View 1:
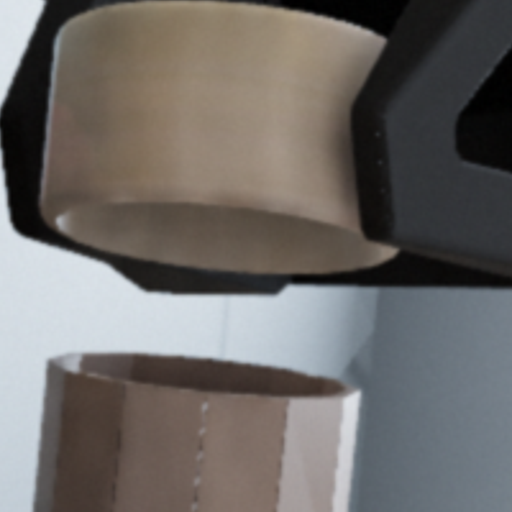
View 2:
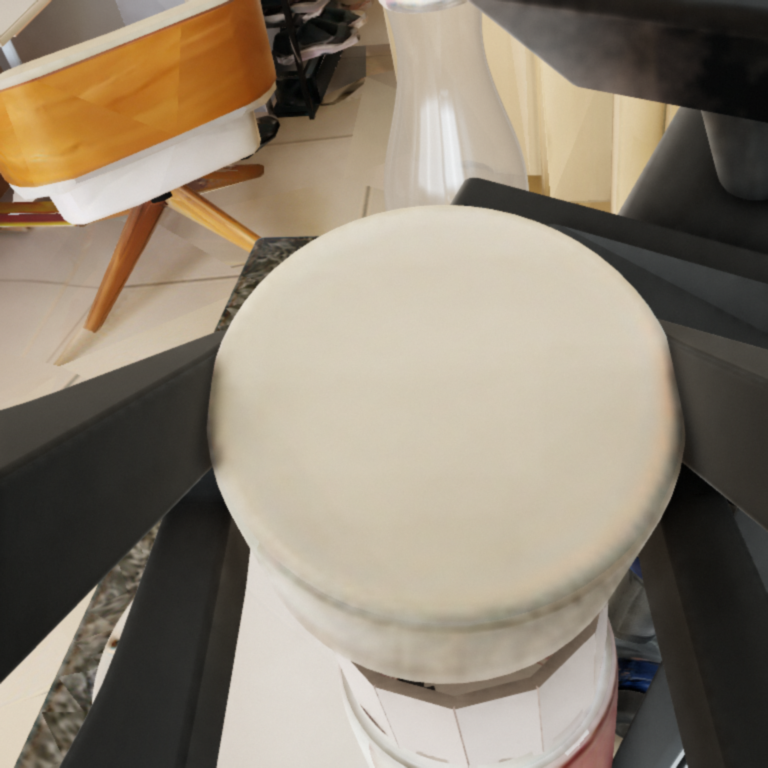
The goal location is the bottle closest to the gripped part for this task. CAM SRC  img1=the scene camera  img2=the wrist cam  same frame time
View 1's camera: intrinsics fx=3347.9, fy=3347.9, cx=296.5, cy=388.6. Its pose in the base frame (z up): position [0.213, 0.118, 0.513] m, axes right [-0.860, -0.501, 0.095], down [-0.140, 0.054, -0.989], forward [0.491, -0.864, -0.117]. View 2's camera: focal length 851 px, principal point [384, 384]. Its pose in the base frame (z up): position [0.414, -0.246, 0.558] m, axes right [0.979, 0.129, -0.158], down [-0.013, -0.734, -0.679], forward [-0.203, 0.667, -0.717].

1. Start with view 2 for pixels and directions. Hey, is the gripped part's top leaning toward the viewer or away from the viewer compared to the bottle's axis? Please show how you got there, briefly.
If it were straight, the gripped part would be seen about 37° from end-on
It's seen about 23° from end-on
Its top leans 37 - 23 = 14° toward the viewer, so its bottom points away from the viewer
So: toward
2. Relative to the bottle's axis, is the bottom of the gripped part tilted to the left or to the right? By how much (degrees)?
left, 4°
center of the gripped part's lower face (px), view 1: [219, 240]
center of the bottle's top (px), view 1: [204, 373]
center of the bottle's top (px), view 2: [457, 562]
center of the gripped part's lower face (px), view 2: [440, 487]
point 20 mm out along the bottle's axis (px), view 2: [438, 455]
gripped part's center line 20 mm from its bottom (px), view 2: [442, 395]
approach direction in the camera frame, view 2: [0.16, 0.68, 0.72]
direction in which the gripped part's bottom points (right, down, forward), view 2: [0.05, 0.49, 0.87]
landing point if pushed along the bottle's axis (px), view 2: [454, 562]
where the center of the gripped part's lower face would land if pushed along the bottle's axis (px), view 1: [207, 373]
